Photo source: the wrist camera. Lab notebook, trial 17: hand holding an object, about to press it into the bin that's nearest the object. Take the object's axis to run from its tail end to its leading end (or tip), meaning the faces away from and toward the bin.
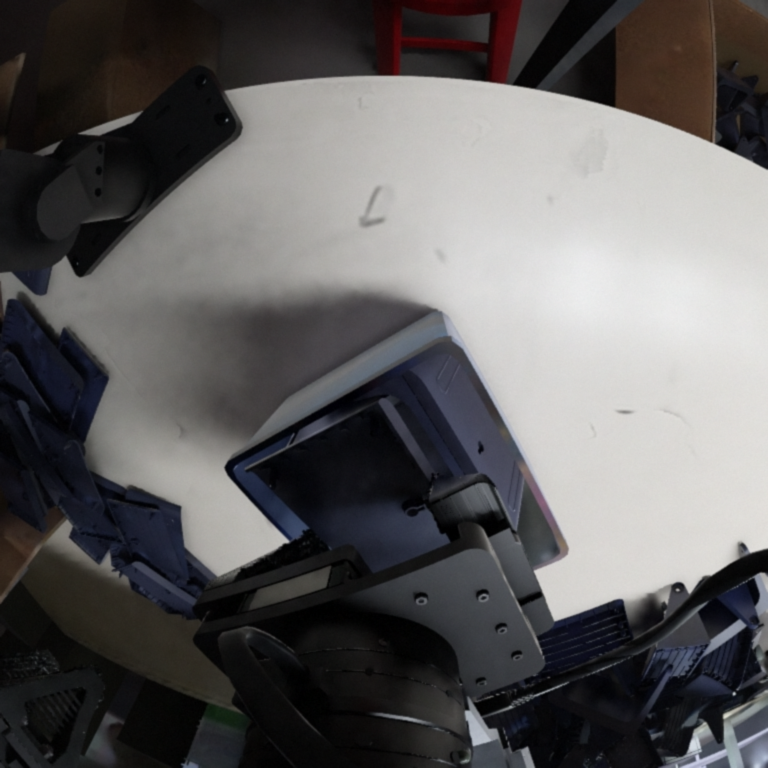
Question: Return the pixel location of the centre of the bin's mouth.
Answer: [404, 521]
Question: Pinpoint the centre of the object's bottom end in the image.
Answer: [381, 515]
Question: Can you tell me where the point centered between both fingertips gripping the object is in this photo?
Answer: [379, 514]
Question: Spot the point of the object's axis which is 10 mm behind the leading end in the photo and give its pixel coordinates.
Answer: [383, 529]
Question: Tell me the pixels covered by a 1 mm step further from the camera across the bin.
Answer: 1.2
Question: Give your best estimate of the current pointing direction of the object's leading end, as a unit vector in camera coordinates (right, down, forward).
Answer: [-0.11, -0.47, 0.87]
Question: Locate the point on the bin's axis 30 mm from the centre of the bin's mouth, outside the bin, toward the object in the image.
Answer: [400, 559]
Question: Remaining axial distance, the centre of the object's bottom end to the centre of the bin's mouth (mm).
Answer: 15.4 mm
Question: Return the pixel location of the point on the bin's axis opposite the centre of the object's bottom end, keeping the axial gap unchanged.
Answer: [402, 539]
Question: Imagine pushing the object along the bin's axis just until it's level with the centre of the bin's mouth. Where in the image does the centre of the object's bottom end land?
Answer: [384, 496]
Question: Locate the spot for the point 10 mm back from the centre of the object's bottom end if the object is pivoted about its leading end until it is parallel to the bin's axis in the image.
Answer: [378, 528]
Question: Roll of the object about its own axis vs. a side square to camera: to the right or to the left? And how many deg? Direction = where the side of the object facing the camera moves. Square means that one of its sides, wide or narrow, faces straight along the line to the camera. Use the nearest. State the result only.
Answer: left, 22 degrees
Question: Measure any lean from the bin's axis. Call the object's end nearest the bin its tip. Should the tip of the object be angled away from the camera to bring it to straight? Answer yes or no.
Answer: yes
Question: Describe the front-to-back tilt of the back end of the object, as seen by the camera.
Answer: Leaning away from the camera
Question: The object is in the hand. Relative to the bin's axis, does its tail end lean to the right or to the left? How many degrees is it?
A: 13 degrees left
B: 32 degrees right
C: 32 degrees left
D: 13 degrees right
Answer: D
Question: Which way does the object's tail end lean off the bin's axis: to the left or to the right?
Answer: right
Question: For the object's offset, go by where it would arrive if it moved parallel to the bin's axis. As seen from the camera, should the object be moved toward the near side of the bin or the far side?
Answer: far
